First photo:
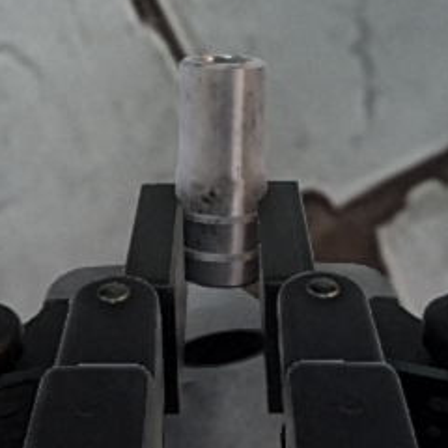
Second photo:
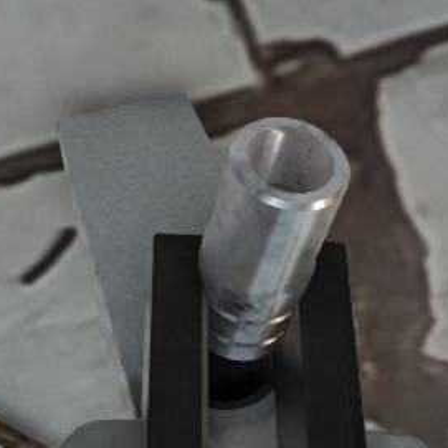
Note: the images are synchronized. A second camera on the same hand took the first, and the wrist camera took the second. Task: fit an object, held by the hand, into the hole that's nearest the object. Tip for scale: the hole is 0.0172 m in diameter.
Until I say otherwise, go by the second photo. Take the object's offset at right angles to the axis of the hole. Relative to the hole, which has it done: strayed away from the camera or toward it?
toward
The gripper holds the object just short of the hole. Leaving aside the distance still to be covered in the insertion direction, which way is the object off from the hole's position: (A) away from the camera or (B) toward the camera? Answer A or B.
B
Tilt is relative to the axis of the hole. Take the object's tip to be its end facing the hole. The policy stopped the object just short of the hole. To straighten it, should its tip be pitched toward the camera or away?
Its tip should be pitched toward the camera.
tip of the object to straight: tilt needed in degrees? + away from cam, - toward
-7°
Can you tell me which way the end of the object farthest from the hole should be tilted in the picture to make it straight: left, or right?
Left
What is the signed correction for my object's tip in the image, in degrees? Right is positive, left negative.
11°
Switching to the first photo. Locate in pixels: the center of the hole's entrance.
(222, 347)
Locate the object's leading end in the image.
(220, 272)
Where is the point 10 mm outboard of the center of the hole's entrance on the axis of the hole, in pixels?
(212, 291)
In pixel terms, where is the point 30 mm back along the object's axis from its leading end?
(222, 109)
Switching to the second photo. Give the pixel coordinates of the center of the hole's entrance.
(224, 356)
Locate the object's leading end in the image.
(236, 315)
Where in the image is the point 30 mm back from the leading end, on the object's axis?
(275, 201)
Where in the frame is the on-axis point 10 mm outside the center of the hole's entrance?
(223, 320)
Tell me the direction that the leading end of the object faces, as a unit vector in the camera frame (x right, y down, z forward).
[-0.11, 0.68, 0.72]
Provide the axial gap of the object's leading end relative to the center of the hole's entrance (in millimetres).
13.4 mm
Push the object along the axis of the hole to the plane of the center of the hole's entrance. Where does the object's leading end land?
(237, 363)
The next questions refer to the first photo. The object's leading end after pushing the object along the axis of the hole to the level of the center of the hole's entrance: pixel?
(233, 348)
